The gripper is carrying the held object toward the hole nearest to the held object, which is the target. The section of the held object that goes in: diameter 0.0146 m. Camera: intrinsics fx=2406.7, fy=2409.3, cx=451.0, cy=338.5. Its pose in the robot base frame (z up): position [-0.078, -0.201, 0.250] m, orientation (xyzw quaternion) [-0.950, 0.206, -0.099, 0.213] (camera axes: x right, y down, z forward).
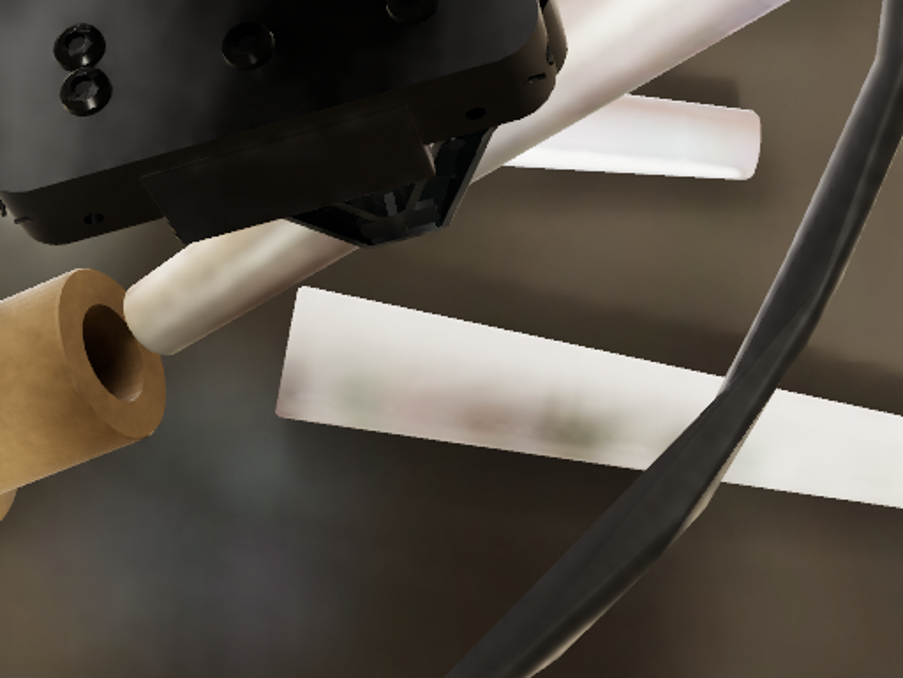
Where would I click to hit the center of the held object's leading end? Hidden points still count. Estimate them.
(150, 322)
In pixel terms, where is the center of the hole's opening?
(113, 352)
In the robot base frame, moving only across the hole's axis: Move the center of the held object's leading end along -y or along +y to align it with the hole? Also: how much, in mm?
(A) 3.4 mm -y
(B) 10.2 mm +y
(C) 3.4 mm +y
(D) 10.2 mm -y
A
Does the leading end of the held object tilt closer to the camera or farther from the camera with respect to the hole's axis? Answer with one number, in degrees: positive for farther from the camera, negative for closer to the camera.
+7
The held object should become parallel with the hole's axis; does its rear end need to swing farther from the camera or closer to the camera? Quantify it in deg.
7 degrees farther
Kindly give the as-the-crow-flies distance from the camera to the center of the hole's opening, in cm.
40.2 cm
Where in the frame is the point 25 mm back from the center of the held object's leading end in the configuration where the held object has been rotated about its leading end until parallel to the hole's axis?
(276, 270)
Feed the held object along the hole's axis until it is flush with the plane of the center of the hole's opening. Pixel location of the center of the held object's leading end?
(117, 335)
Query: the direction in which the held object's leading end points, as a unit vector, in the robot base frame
[-0.69, 0.14, -0.71]
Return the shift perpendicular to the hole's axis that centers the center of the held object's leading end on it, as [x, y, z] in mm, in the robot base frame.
[-2.1, -3.4, 1.5]
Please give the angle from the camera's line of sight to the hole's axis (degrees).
60
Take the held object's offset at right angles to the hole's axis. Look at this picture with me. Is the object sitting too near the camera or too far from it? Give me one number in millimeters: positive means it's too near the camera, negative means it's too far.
-3.5 mm
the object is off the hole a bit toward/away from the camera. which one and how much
away, 3.5 mm
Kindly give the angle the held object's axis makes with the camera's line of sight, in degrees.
55
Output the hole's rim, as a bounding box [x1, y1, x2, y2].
[82, 304, 143, 401]
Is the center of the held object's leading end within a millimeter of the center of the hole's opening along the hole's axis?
no
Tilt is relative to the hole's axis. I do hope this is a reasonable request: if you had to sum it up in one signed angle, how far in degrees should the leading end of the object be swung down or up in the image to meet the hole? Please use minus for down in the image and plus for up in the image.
+9°
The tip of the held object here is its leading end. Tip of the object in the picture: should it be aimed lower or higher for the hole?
higher
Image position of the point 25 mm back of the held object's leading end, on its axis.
(257, 253)
